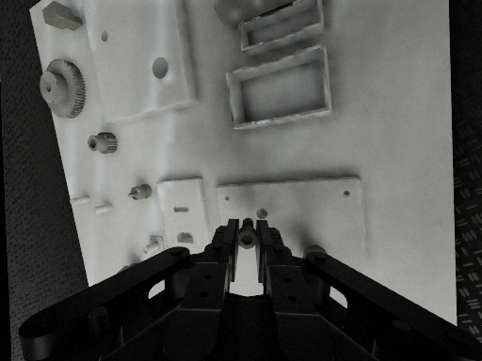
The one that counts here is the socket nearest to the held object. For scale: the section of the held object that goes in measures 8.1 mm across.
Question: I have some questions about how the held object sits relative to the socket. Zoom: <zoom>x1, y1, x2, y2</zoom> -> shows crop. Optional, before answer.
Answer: <zoom>190, 160, 290, 260</zoom>
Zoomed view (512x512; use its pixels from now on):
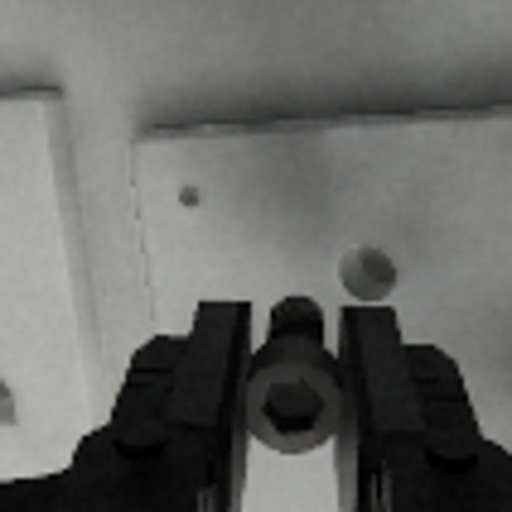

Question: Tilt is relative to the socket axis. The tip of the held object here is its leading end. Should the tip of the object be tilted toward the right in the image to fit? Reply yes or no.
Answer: yes

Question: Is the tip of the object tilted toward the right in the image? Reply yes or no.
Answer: no

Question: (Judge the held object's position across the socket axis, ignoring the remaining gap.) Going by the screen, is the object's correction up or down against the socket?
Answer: The correction is up on the screen.

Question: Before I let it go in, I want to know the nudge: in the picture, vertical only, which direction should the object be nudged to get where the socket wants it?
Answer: Up

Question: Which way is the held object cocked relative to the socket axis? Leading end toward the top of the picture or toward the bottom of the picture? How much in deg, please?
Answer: 2° up
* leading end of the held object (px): (296, 321)
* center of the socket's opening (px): (366, 273)
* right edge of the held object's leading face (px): (325, 321)
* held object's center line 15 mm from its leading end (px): (294, 363)
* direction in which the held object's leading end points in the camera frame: [0.05, -0.20, 0.98]
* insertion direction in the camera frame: [0.42, -0.16, 0.89]
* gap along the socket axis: 12.9 mm
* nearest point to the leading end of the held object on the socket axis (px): (335, 299)
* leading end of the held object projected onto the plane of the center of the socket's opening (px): (329, 294)
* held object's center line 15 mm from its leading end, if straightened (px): (252, 356)
